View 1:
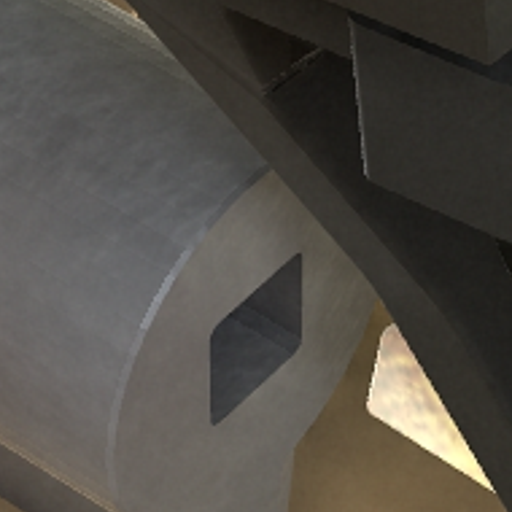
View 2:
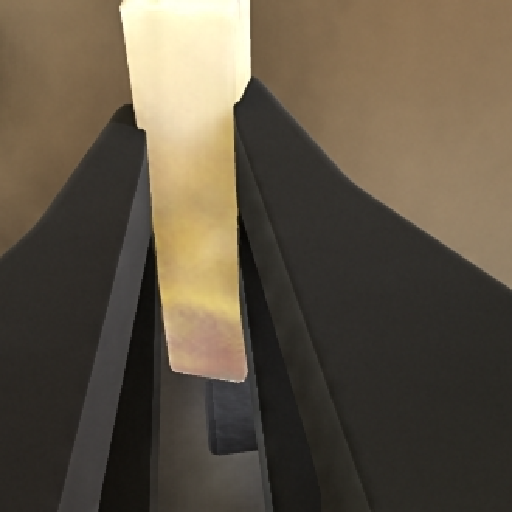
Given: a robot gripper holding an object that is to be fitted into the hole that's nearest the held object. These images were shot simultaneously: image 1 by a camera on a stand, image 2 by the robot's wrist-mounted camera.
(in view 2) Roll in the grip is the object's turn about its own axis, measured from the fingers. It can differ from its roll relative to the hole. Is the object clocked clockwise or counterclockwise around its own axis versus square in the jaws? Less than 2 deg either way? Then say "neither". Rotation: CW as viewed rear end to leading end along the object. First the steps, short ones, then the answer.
Across its leading end, its midline runs from (179, 353) to (251, 357)
Square in the fingers, that would run from (179, 358) to (251, 352)
So it's rolled about 11° clockwise
Answer: clockwise
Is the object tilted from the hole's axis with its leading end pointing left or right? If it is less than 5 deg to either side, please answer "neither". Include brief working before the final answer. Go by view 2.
Leading end at (215, 355)
30 mm back along its center line: (199, 136)
If it were straight, that would be at (198, 139)
The difference has a component of 1.7 px right
At about 9.69 px/mm, that's 1.7 / 9.69 = 0.2 mm
Its rear end leans asin(0.2 / 30) = 0° that way
Answer: neither
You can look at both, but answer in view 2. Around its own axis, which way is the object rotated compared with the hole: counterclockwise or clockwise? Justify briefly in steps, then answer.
Across its leading end, its midline runs from (179, 353) to (251, 357)
Matched to the hole, that would run from (179, 358) to (251, 352)
So it's rolled about 13° clockwise
Answer: clockwise
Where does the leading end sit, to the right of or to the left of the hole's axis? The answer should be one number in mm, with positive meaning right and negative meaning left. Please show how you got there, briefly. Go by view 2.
Leading end at (215, 355), hole at (258, 410)
Gap along the axis ≈ 12.8 mm
Pushed straight in, it lands at (221, 431)
Its miss has a component of 38.1 px left
Scale that way ≈ 7.94 px/mm
Offset = 38.1 / 7.94 = 4.8 mm
Answer: -4.8
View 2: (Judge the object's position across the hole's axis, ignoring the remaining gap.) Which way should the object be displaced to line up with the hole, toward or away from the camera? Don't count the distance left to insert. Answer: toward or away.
away
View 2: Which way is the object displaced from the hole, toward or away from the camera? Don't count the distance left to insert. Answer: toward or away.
toward
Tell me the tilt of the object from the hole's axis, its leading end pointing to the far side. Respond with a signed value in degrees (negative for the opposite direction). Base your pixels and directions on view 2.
-1
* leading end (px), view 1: (398, 351)
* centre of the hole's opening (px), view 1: (256, 339)
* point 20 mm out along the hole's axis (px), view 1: (427, 440)
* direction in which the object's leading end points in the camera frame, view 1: [-0.75, -0.46, 0.47]
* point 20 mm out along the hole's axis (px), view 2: (252, 288)
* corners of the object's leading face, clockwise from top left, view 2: (187, 326), (257, 330), (246, 386), (172, 381)
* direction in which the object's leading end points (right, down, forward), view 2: [0.04, 0.84, 0.55]
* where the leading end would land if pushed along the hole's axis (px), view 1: (290, 288)
